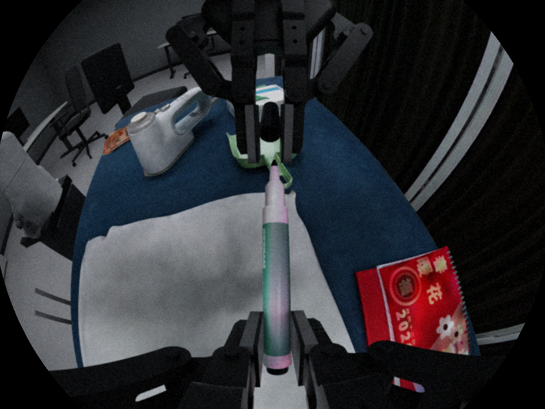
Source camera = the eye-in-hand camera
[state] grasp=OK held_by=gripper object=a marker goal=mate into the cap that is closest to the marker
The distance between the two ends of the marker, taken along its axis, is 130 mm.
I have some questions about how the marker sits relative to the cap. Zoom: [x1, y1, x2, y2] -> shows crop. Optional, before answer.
[220, 110, 320, 210]
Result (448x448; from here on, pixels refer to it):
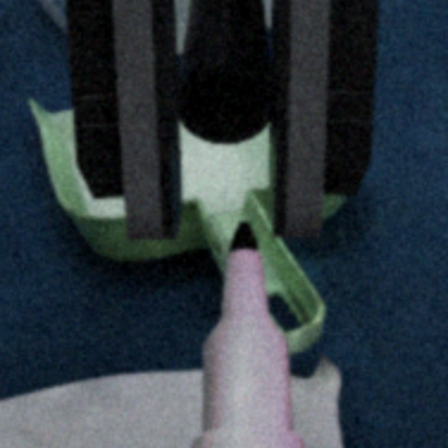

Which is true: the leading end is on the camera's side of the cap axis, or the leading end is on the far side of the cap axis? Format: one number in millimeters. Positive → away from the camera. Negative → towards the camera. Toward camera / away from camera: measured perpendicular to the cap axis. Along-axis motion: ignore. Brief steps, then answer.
Leading end at (243, 224), cap at (225, 106)
Gap along the axis ≈ 22.4 mm
Pushed straight in, it lands at (242, 135)
Its miss has a component of 28.5 px away from the camera
Scale that way ≈ 4.97 px/mm
Offset = 28.5 / 4.97 = 5.7 mm
Final answer: 5.7

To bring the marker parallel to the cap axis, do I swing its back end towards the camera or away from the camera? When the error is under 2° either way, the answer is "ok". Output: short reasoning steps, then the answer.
Leading end at (243, 224)
30 mm back along its center line: (247, 415)
If it were straight, that would be at (245, 386)
The difference has a component of 35.2 px away from the camera
At about 4.7 px/mm, that's 35.2 / 4.7 = 7.5 mm
Its back end leans asin(7.5 / 30) = 14° that way, so its leading end points towards the camera
Final answer: towards

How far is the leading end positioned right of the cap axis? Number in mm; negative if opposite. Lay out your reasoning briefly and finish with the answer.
Leading end at (243, 224), cap at (225, 106)
Gap along the axis ≈ 22.4 mm
Pushed straight in, it lands at (242, 135)
Its miss has a component of 17.7 px right
Scale that way ≈ 6.13 px/mm
Offset = 17.7 / 6.13 = 2.9 mm
Final answer: 2.9
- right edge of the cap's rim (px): (263, 106)
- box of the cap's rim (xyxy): [186, 74, 263, 137]
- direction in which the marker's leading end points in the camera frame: [-0.01, -0.93, 0.35]
